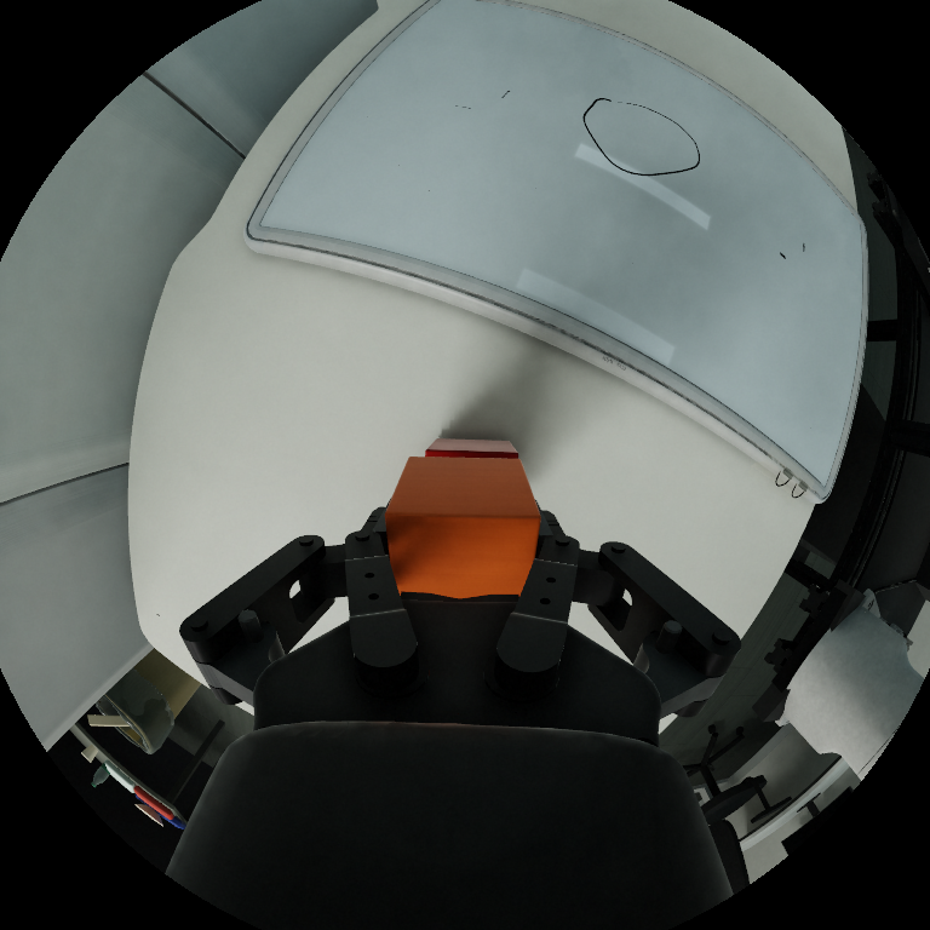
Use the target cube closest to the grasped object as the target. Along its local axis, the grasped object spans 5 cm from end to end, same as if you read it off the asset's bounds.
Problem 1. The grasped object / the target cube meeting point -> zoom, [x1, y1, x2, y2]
[340, 410, 570, 640]
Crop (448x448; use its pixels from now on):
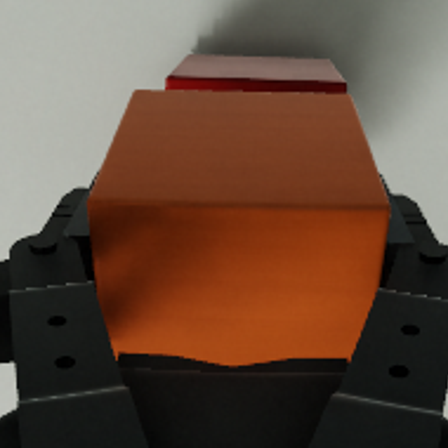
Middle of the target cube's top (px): (253, 167)
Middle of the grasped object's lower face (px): (240, 186)
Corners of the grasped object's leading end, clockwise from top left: (132, 87), (352, 92), (335, 270), (143, 266)
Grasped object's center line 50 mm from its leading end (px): (236, 323)
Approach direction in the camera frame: [0.03, -0.20, 0.98]
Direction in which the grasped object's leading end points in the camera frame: [0.01, -0.39, 0.92]
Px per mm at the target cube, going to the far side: 3.4
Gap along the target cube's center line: 25.8 mm
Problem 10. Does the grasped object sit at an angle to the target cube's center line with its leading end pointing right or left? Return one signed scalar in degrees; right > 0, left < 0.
-2
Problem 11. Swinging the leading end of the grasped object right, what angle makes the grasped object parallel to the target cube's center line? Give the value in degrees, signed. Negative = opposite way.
2
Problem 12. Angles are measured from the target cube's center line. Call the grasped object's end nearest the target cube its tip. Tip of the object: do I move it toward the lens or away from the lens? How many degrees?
Away from the lens, 11°
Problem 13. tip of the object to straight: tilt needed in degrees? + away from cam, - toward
+11°
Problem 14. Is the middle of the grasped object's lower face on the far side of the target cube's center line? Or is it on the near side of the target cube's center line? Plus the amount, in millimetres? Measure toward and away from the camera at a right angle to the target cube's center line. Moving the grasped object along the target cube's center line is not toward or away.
Near side, 2.8 mm
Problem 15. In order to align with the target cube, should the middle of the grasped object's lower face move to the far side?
Yes
